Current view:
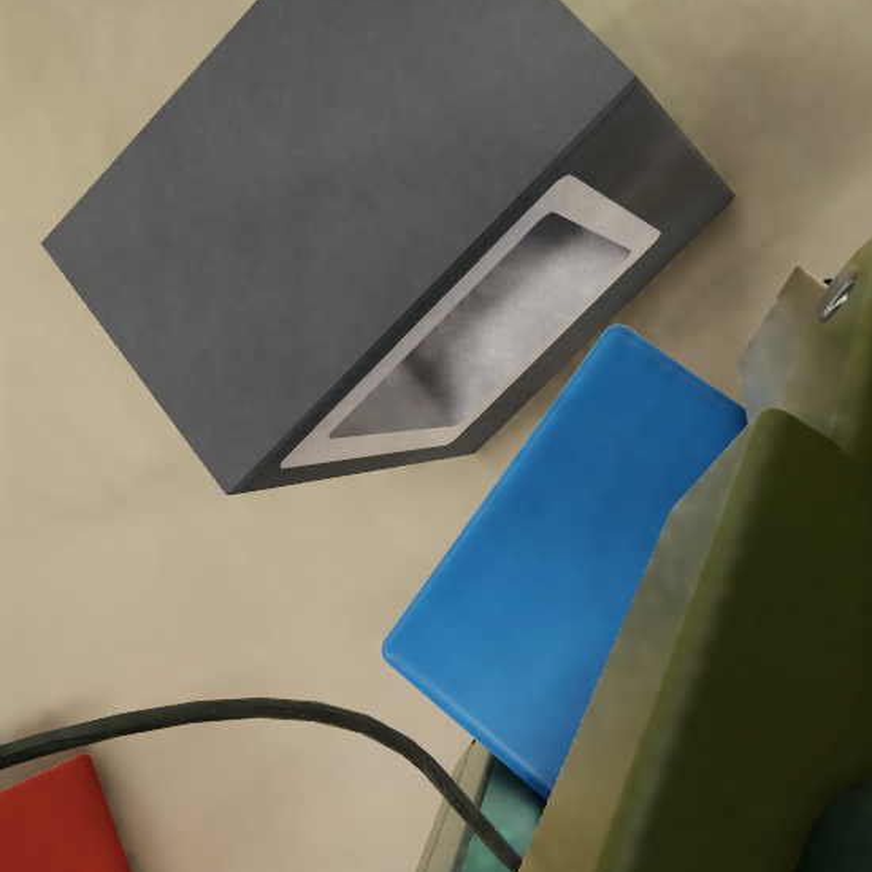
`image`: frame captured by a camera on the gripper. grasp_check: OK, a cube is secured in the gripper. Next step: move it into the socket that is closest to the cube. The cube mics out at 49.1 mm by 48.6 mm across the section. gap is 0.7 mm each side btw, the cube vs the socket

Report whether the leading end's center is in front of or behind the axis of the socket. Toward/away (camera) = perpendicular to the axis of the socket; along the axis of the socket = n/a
in front

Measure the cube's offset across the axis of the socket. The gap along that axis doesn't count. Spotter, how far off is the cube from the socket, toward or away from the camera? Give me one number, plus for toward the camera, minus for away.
+27.2 mm

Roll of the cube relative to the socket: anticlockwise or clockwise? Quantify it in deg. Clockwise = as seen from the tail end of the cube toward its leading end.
8° clockwise

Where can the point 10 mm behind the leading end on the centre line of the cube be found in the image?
(596, 523)

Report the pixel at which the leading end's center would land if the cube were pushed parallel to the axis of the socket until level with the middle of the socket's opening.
(415, 333)

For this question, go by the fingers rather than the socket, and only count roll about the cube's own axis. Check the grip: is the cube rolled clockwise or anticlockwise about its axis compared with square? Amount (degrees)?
11° clockwise

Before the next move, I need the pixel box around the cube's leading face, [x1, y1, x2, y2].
[369, 314, 660, 654]

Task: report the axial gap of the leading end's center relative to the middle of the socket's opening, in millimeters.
28.9

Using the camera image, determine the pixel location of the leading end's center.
(539, 480)

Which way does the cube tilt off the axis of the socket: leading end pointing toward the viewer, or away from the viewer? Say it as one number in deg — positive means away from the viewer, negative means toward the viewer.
+1

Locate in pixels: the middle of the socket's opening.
(496, 334)

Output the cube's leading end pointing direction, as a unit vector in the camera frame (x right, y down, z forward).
[-0.80, -0.56, 0.24]

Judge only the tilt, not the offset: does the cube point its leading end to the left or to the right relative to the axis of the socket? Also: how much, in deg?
12° left

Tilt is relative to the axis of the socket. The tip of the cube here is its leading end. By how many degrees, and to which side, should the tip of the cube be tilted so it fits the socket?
12° to the right
